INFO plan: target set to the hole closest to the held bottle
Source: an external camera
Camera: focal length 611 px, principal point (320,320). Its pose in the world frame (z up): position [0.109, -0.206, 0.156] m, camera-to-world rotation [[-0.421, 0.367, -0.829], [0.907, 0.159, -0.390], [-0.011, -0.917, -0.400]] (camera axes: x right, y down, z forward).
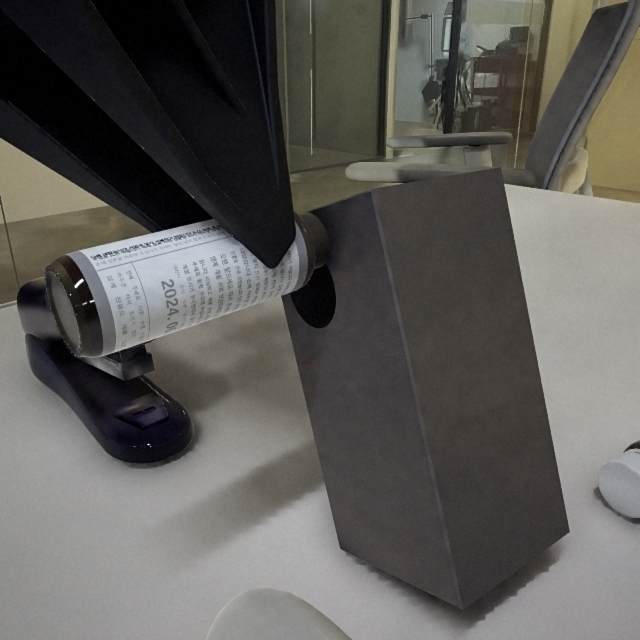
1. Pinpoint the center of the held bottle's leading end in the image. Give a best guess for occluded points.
(311,240)
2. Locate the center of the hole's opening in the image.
(310,287)
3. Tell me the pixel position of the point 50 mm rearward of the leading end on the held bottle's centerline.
(147,287)
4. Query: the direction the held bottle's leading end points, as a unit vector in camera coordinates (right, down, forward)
[0.77, -0.30, 0.56]
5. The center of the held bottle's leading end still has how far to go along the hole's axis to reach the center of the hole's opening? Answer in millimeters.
1.6 mm
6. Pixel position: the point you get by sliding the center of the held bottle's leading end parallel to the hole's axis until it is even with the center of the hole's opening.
(315,239)
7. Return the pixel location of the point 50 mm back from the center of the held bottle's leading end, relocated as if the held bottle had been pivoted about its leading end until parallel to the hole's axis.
(141,276)
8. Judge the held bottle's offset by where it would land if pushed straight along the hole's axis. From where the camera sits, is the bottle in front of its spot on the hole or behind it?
in front
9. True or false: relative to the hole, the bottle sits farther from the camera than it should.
False
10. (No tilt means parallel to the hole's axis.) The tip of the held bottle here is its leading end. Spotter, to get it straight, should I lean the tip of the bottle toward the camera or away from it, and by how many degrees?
Toward the camera, 2°
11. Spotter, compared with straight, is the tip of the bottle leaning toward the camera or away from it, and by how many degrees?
Away from the camera, 2°
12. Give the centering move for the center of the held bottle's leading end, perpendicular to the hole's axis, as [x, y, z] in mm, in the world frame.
[-1.5, -2.7, -15.7]
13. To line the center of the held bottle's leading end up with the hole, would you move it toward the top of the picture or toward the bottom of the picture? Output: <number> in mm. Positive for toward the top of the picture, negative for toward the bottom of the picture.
-13.4
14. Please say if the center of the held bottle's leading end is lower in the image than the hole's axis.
no
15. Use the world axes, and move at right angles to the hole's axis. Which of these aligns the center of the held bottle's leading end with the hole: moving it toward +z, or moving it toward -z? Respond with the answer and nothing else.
-z
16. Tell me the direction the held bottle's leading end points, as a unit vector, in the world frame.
[-0.90, 0.44, 0.04]
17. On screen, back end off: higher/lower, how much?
Lower, 3°
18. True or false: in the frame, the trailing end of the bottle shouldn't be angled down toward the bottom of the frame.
True
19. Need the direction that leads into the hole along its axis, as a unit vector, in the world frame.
[-0.87, 0.48, 0.00]
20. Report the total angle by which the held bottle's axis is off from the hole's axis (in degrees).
4 deg
